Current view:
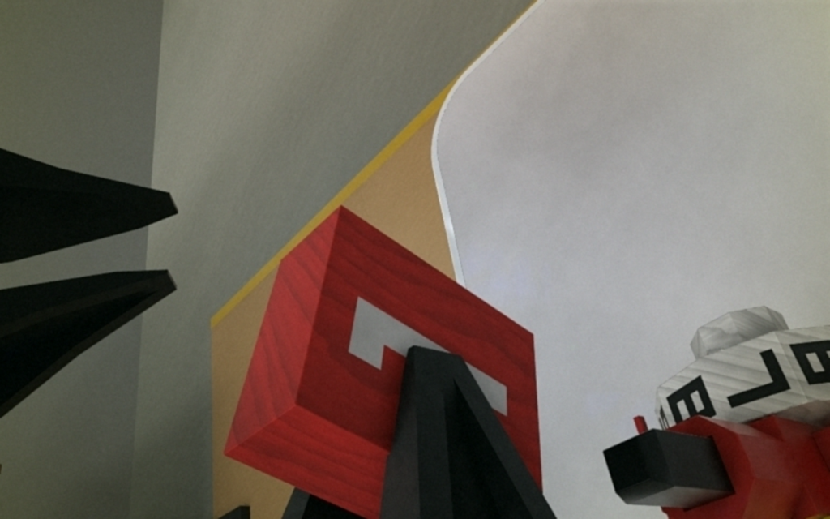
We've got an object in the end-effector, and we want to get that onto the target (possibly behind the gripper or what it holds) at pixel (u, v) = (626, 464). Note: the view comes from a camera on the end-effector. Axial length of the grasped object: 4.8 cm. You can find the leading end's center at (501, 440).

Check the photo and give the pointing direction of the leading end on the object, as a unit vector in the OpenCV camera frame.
[0.75, 0.50, 0.42]
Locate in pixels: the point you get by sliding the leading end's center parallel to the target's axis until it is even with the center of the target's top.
(593, 452)
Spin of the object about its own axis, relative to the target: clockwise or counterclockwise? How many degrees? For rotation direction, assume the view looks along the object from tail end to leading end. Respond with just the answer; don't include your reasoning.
Counterclockwise, 5°
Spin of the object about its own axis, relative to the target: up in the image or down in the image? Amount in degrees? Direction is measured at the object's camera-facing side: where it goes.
Up, 5°
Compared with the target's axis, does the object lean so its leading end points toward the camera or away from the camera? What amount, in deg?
Toward, 6°
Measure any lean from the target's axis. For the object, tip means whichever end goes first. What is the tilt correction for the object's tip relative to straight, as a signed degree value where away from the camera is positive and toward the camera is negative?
+6°
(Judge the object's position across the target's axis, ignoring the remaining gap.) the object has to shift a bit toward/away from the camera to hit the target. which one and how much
toward, 7.9 mm
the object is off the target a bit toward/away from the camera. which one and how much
away, 7.9 mm
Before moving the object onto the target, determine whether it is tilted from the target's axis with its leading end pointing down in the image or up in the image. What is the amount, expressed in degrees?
Down, 17°
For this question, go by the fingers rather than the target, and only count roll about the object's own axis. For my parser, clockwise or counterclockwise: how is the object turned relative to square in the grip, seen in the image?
counterclockwise
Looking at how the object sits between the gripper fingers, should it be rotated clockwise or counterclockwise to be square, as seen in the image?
Clockwise
